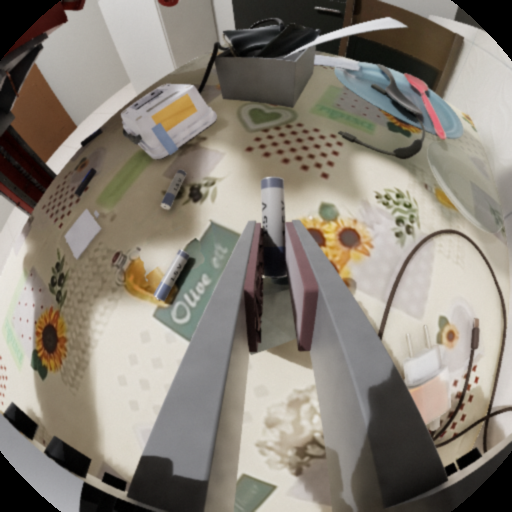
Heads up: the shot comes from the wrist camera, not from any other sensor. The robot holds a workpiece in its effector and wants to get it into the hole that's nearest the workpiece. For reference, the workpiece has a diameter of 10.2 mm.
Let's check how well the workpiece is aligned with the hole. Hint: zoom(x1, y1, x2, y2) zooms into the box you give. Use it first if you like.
zoom(220, 180, 340, 300)
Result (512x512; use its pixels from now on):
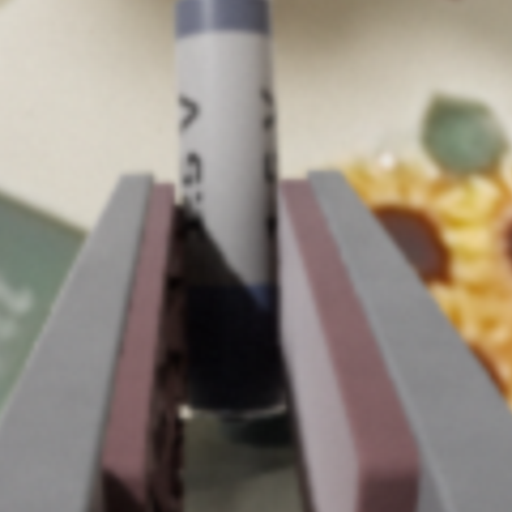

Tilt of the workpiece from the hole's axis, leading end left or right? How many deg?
right, 1°

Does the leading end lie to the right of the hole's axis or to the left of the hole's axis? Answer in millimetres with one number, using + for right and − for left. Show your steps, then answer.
Leading end at (236, 422), hole at (270, 429)
Gap along the axis ≈ 1.2 mm
Pushed straight in, it lands at (236, 434)
Its miss has a component of 33.9 px left
Scale that way ≈ 9.63 px/mm
Offset = 33.9 / 9.63 = 3.5 mm
Final answer: -3.5

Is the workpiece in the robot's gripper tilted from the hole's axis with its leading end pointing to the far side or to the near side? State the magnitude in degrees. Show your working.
If it were straight, the workpiece would be seen about 73° from end-on
It's seen about 81° from end-on
Its tail end leans 81 - 73 = 8° to the far side, so its leading end points to the near side
Final answer: near side, 8°
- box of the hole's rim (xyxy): [217, 414, 324, 447]
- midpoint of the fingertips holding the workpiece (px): (232, 268)
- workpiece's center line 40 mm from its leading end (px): (223, 35)
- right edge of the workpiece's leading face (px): (286, 421)
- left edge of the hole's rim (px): (216, 430)
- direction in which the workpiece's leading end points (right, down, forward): [0.03, 1.00, 0.05]
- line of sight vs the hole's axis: 72°
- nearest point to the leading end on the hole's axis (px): (270, 418)
